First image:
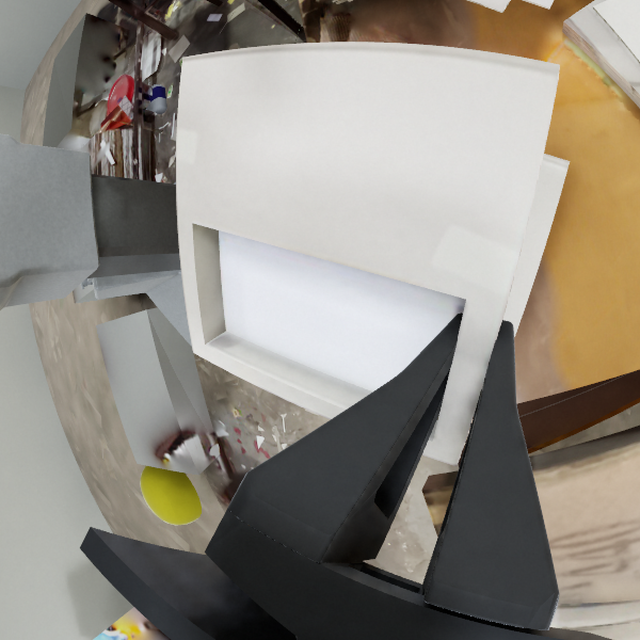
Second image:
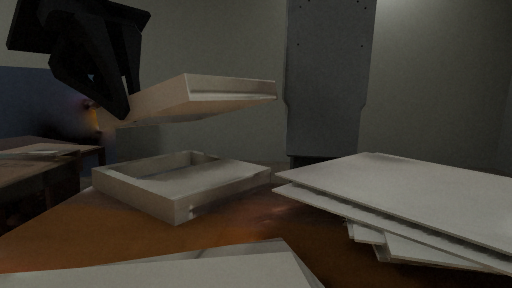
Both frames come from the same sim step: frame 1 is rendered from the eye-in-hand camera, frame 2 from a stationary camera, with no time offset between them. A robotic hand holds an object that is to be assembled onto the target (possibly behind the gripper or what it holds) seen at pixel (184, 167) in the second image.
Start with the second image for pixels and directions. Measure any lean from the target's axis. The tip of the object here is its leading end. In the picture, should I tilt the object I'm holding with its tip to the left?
Yes
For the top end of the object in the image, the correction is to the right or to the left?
right
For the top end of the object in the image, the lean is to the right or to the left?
left
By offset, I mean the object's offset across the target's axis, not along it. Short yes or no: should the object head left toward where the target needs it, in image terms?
Yes
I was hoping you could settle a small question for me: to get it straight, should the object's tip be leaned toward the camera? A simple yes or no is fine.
No
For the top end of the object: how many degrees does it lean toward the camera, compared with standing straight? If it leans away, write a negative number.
-11.7°
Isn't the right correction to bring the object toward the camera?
Yes
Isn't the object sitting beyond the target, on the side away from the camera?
Yes
